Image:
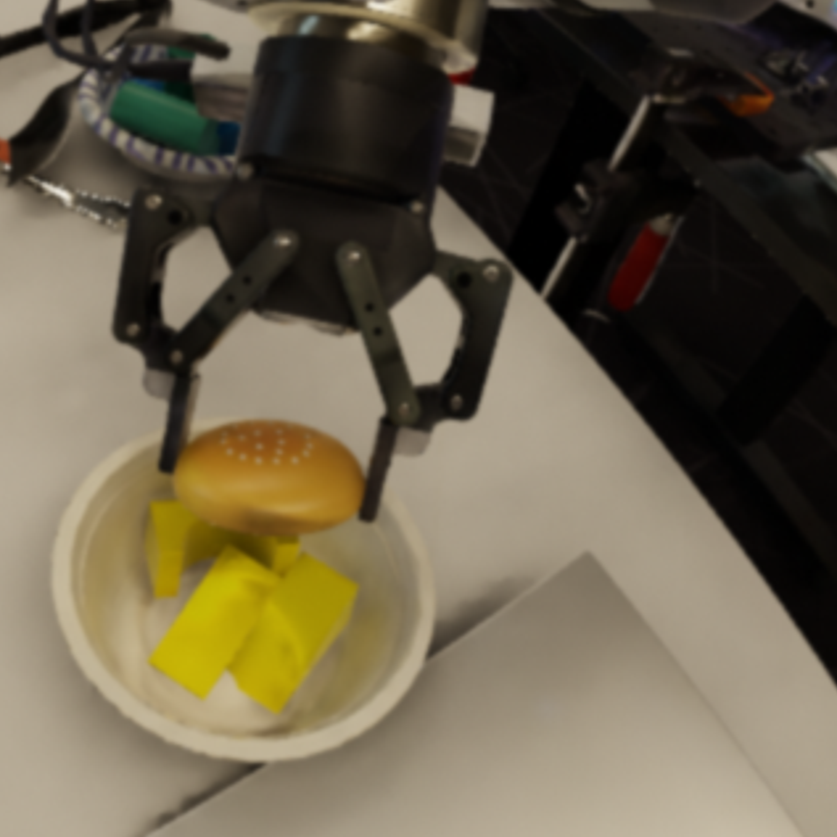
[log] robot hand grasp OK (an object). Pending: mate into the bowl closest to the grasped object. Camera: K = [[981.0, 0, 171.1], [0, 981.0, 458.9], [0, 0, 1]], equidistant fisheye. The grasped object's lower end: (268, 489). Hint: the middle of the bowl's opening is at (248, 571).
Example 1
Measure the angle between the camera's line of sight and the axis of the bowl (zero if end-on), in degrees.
31
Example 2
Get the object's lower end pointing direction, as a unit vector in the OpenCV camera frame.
[-0.02, 0.89, 0.45]
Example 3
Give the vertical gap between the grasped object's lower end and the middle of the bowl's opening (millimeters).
27.3
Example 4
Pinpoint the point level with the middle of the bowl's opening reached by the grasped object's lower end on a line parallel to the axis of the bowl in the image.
(256, 526)
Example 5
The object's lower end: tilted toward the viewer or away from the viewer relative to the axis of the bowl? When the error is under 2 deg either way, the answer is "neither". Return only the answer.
toward
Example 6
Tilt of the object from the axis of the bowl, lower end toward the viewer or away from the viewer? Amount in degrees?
25 deg toward
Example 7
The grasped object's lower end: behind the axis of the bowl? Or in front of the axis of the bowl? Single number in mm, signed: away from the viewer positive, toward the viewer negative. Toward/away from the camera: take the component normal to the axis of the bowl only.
21.3
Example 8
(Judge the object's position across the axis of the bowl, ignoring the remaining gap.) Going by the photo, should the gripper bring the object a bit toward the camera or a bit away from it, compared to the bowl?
A bit toward the camera, 21.3 mm.
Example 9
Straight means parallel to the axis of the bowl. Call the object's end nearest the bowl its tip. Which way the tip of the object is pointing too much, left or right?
It points too much to the right.
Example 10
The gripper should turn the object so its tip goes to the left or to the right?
So the tip goes to the left.
